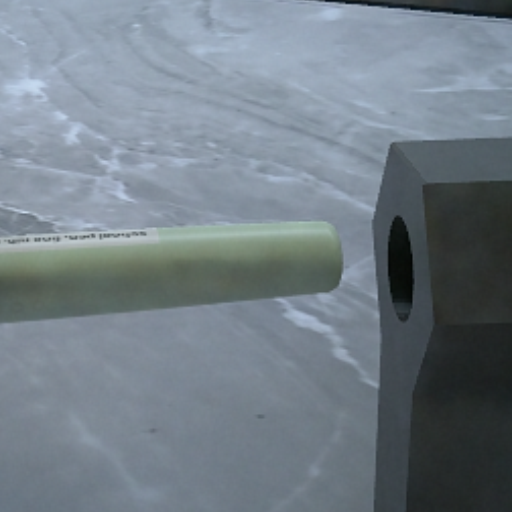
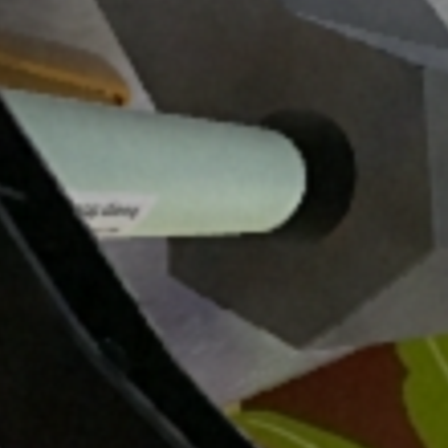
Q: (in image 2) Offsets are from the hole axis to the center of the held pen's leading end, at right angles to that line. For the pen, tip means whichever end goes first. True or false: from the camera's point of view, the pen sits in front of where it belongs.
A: True
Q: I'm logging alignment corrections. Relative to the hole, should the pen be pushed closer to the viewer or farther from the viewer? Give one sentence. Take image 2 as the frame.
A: It should be pushed farther from the viewer.
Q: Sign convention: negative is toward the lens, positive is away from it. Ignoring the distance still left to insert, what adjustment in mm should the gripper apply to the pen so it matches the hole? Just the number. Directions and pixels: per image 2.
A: 2
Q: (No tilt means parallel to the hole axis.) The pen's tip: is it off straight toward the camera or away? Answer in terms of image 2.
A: Toward, by 2.9°.
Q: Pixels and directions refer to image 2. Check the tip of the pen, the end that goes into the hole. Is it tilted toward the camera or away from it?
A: Toward the camera
